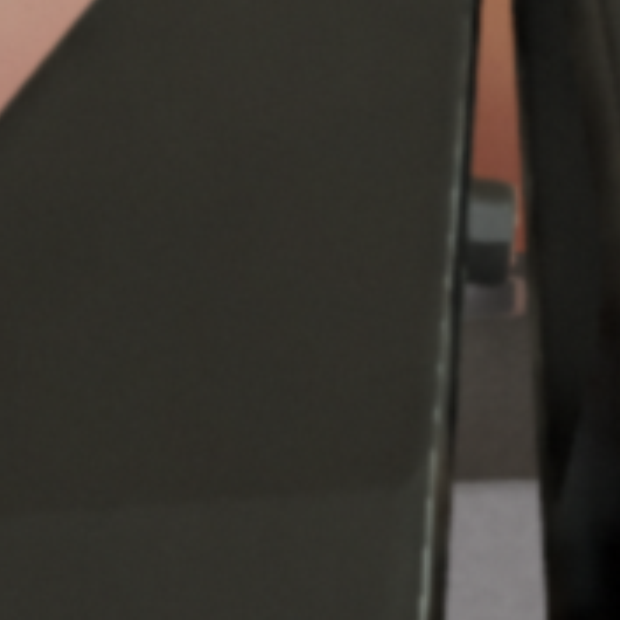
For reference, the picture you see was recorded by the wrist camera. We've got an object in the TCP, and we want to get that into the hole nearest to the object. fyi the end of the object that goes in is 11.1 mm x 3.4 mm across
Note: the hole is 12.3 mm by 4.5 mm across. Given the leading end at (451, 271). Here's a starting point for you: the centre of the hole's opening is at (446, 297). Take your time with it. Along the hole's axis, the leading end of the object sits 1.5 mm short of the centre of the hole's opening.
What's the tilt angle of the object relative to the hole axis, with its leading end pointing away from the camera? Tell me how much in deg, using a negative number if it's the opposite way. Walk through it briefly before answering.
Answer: Leading end at (451, 271)
10 mm back along its center line: (457, 193)
If it were straight, that would be at (452, 179)
The difference has a component of 12.9 px closer to the camera
At about 7.36 px/mm, that's 12.9 / 7.36 = 1.8 mm
Its tail end leans asin(1.8 / 10) = 10° that way, so its leading end points farther from the camera
Answer: +10
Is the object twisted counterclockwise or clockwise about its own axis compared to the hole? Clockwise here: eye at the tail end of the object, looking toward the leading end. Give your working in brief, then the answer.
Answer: Across its leading end, its midline runs from (391, 262) to (510, 280)
Matched to the hole, that would run from (390, 269) to (511, 272)
So it's rolled about 9° clockwise
Answer: clockwise
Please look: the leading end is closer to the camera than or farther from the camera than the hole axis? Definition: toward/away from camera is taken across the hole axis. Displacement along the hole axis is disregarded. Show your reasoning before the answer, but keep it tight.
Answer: Leading end at (451, 271), hole at (446, 297)
Gap along the axis ≈ 1.5 mm
Pushed straight in, it lands at (450, 284)
Its miss has a component of 12.4 px farther from the camera
Scale that way ≈ 7.82 px/mm
Offset = 12.4 / 7.82 = 1.6 mm
Answer: farther
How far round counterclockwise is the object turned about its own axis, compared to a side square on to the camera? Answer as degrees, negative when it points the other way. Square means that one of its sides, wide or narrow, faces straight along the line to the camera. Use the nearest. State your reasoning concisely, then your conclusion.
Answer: Across its leading end, its midline runs from (391, 262) to (510, 280)
Square to the camera, that would run from (390, 269) to (511, 273)
So it's rolled about 8° clockwise
Answer: -8
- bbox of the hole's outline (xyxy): [374, 278, 516, 316]
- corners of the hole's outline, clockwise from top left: (379, 280), (516, 278), (515, 314), (374, 316)
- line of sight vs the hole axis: 49°
